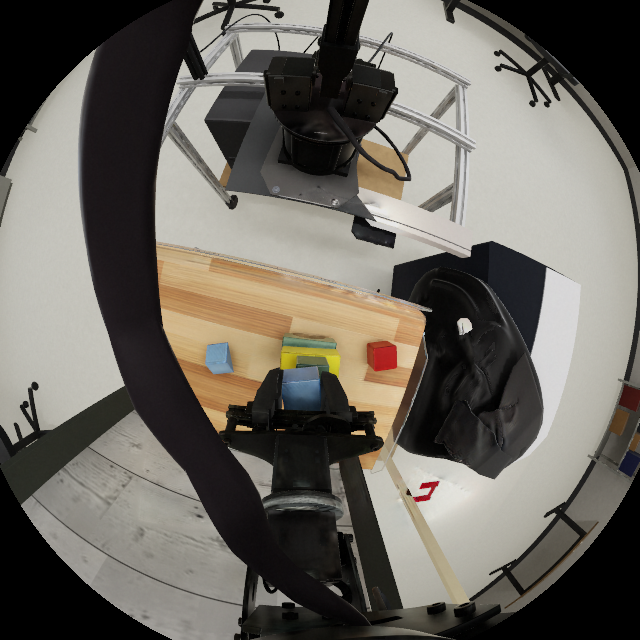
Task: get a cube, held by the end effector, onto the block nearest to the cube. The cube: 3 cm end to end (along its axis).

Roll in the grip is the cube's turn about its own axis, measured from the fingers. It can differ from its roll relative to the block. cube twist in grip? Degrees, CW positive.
-9°
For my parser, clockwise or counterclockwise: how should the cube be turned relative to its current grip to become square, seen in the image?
clockwise
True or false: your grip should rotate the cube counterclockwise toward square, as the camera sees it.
False
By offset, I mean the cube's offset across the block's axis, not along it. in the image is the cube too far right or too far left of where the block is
too far left
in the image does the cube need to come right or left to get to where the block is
right
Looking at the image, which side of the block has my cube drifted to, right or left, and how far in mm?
Left, 9.0 mm
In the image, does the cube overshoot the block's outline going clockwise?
No.
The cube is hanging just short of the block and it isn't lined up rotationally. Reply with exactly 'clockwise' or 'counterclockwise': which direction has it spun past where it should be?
counterclockwise
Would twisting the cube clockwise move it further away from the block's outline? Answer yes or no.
No
